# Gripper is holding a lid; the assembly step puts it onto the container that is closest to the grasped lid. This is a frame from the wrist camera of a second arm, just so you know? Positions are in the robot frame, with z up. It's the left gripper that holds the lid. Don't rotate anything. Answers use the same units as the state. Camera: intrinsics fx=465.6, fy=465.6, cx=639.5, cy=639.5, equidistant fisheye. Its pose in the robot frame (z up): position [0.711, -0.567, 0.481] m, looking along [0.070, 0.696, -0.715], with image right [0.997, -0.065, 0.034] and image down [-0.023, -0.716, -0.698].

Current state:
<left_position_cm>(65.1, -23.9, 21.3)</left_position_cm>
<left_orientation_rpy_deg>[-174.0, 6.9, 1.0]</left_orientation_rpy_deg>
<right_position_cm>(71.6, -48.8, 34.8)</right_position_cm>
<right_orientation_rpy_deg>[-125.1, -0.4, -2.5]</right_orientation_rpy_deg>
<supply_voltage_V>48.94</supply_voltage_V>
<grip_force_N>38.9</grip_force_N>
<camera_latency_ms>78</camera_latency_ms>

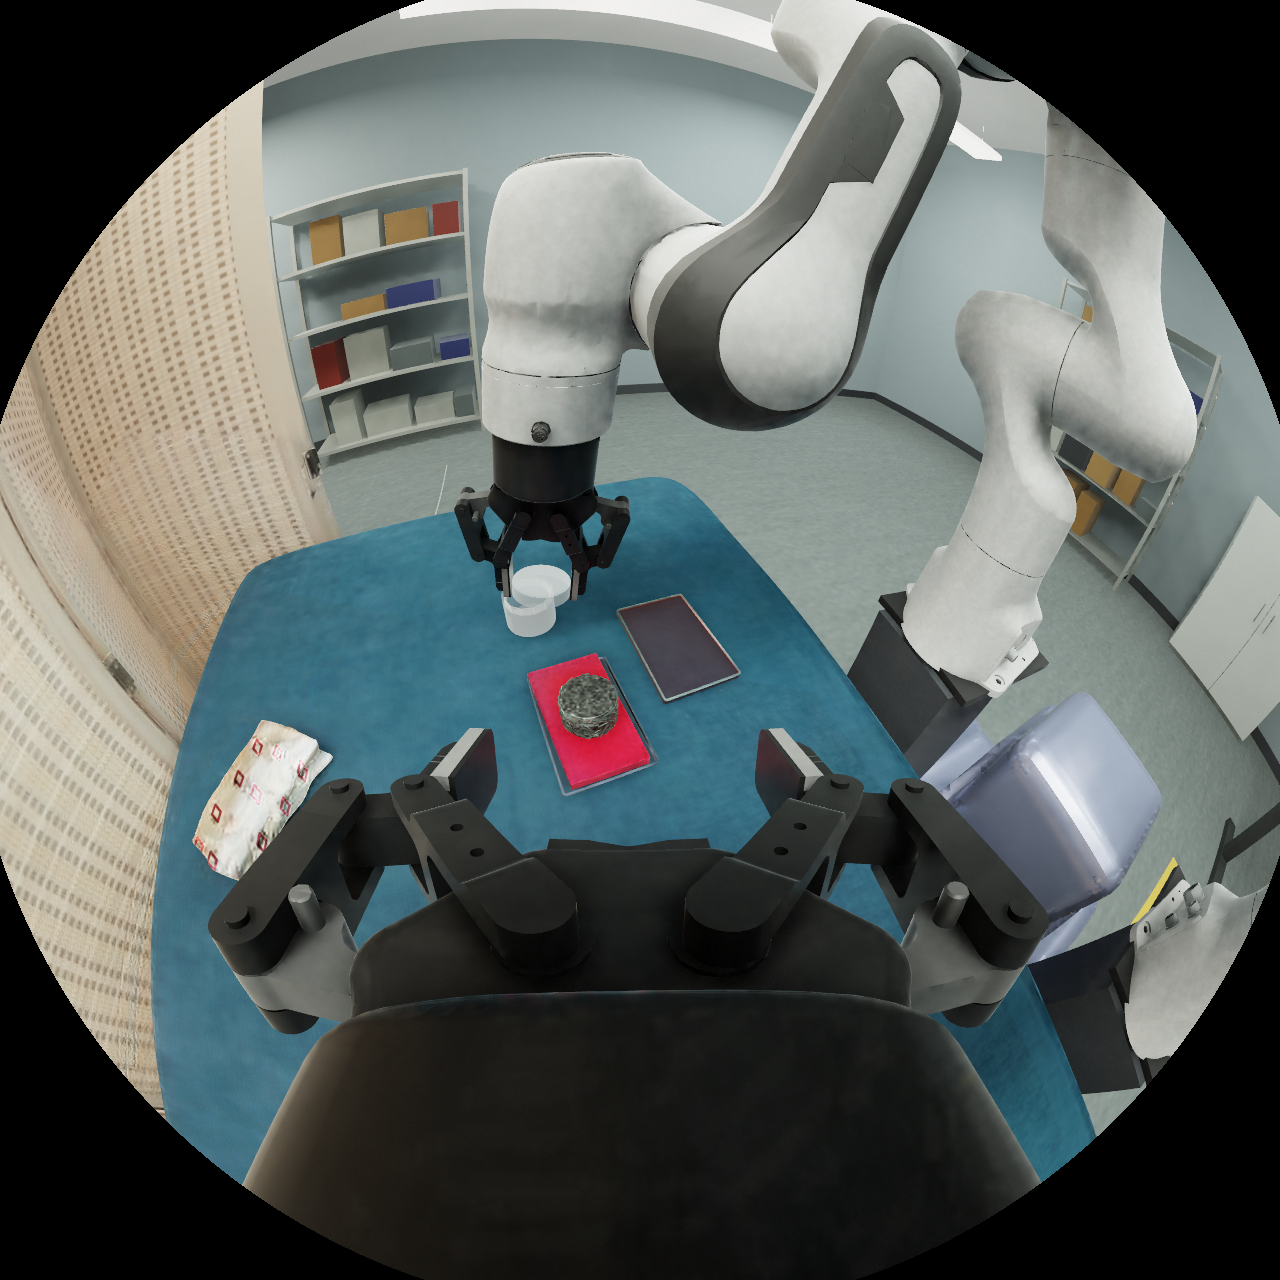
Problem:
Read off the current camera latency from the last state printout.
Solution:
78 ms
